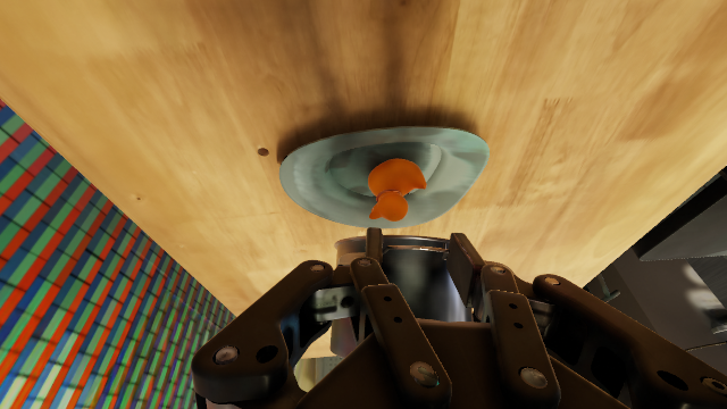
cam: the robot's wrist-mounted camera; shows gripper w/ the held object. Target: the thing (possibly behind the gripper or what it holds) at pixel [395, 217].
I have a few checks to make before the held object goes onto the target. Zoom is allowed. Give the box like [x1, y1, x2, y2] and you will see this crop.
[330, 130, 560, 360]
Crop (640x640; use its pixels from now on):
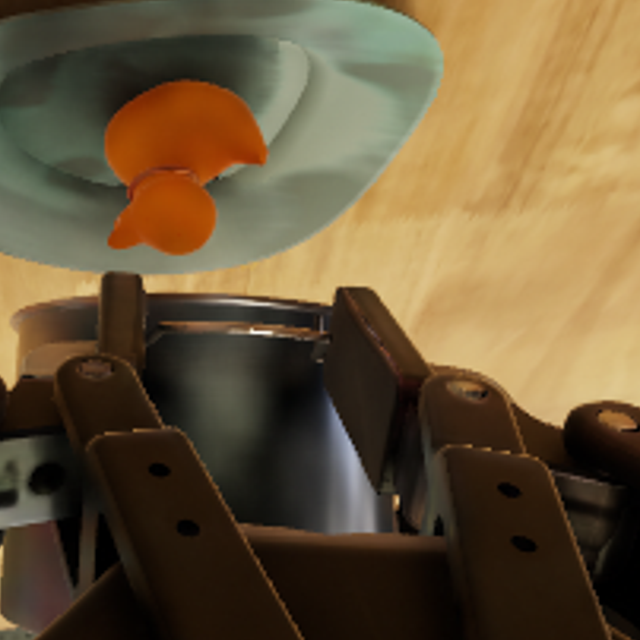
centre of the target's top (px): (181, 244)
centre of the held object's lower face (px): (199, 329)
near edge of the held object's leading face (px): (176, 289)
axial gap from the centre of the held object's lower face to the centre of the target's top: 33.4 mm
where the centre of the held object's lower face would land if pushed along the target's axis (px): (181, 226)

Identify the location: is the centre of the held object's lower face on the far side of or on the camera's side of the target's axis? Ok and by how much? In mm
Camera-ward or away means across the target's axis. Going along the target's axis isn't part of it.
8.8 mm to the camera's side

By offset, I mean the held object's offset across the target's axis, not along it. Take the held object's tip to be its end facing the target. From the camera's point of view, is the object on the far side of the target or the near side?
The near side

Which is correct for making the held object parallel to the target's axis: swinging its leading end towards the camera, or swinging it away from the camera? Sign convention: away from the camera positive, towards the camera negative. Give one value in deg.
20

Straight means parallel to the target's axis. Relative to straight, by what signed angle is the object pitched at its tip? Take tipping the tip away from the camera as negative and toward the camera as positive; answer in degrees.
+20°

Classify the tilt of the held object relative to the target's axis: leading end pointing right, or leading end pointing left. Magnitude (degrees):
11° right
